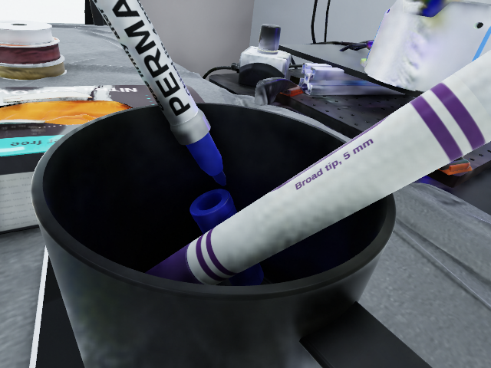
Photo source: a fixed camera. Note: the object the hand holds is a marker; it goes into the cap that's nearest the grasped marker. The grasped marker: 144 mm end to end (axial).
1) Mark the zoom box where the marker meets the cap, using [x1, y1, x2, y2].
[170, 80, 320, 230]
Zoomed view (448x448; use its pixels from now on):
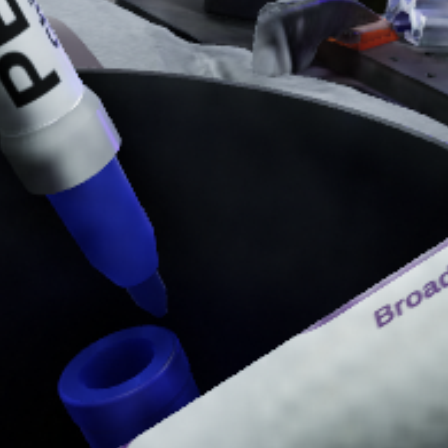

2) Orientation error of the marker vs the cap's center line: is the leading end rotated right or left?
Right

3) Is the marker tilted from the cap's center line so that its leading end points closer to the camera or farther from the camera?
Farther

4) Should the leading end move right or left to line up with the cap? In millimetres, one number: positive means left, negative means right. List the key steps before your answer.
Leading end at [161, 313], cap at [116, 362]
Gap along the axis ≈ 3.3 mm
Pushed straight in, it lands at [171, 335]
Its miss has a component of 60.9 px right
Scale that way ≈ 8.18 px/mm
Offset = 60.9 / 8.18 = 7.4 mm
Answer: 7.4
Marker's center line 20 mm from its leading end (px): [85, 183]
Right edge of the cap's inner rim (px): [152, 345]
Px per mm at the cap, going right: 8.2
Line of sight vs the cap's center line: 61 deg
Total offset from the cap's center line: 7.5 mm
